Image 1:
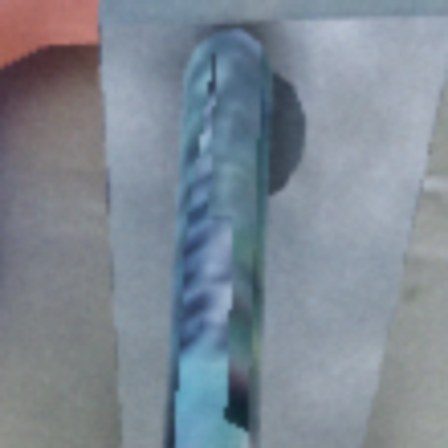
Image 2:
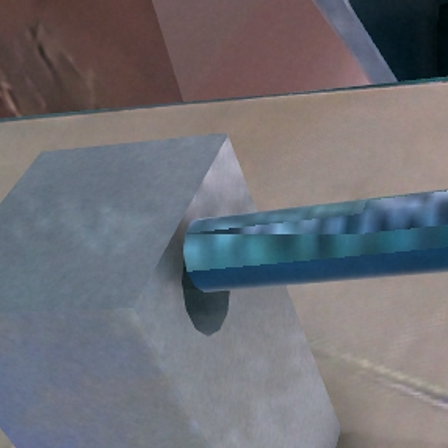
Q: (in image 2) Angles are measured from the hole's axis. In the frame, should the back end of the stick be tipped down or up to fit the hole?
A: down
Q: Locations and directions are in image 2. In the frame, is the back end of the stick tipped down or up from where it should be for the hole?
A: up
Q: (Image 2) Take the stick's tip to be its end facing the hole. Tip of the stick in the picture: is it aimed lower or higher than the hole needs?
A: lower
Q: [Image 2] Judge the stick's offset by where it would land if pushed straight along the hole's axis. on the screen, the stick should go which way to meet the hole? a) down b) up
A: a
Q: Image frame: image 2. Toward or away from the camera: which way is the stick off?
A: Toward the camera
